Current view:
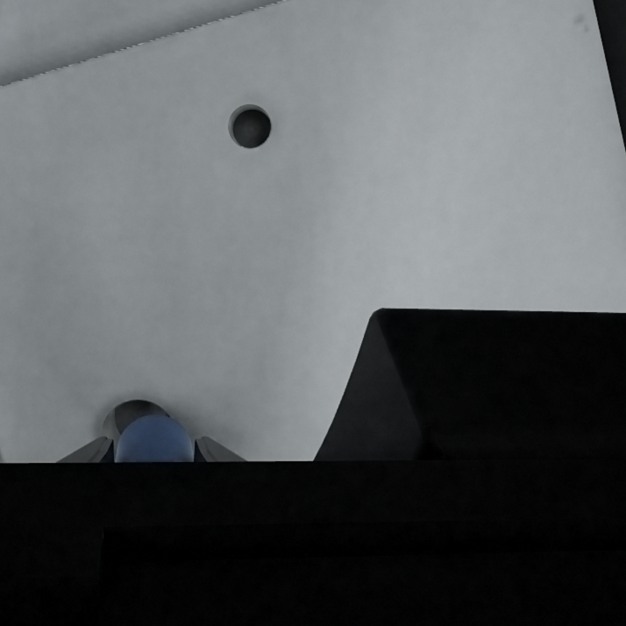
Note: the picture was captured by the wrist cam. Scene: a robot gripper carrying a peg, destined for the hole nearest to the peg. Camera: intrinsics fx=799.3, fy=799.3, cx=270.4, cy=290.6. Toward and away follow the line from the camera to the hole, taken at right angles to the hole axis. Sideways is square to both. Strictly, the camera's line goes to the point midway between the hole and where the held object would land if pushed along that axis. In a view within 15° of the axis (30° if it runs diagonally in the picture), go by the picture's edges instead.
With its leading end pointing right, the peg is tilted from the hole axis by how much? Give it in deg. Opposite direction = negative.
-5
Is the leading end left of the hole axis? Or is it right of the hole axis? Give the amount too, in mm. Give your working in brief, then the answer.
Leading end at [154, 450], hole at [138, 436]
Gap along the axis ≈ 8.4 mm
Pushed straight in, it lands at [160, 437]
Its miss has a component of 20.4 px right
Scale that way ≈ 4.42 px/mm
Offset = 20.4 / 4.42 = 4.6 mm
Answer: 4.6 mm right
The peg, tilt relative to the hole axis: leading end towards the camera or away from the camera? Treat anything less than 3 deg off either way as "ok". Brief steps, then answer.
Leading end at [154, 450]
10 mm back along its center line: [154, 463]
If it were straight, that would be at [146, 467]
The difference has a component of 6.7 px towards the camera
At about 4.66 px/mm, that's 6.7 / 4.66 = 1.4 mm
Its tail end leans asin(1.4 / 10) = 8° that way, so its leading end points away from the camera
Answer: Away
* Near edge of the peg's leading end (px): [170, 417]
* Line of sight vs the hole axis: 22 deg
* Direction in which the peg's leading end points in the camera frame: [-0.13, -0.07, 0.99]
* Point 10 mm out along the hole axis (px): [130, 451]
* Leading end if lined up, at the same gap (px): [131, 449]
